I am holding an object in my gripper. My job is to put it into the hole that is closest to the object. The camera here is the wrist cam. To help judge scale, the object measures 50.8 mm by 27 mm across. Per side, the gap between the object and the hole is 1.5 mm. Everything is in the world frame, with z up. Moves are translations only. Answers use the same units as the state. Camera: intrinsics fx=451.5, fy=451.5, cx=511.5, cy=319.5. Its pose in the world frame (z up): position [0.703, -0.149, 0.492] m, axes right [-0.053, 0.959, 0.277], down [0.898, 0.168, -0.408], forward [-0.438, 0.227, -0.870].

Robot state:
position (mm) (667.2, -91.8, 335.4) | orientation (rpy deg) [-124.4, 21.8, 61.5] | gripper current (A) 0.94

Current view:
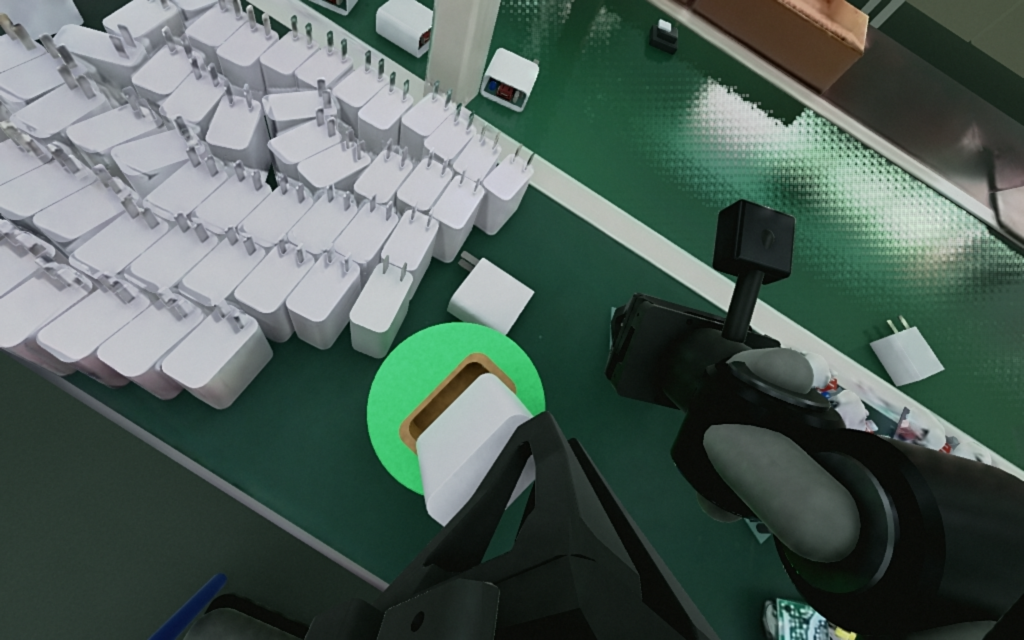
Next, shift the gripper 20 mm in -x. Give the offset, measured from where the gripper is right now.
(-20.0, 0.0, 0.0)
